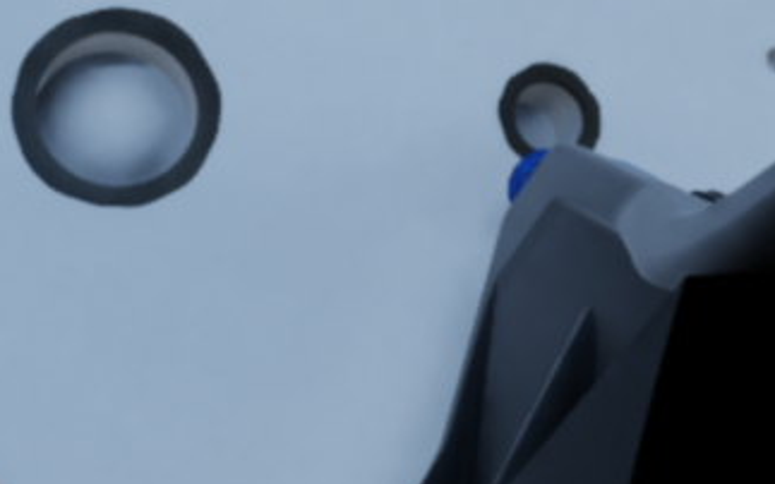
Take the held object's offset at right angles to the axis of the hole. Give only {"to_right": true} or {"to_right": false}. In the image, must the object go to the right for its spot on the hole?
{"to_right": true}
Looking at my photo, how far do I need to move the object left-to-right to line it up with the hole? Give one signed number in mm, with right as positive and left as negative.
+5.7 mm
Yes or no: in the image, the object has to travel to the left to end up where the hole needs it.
No
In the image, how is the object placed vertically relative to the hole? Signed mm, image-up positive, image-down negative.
-11.3 mm
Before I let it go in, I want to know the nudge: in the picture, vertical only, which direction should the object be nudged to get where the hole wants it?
Up
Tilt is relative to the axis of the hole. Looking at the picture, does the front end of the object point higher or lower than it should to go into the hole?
higher
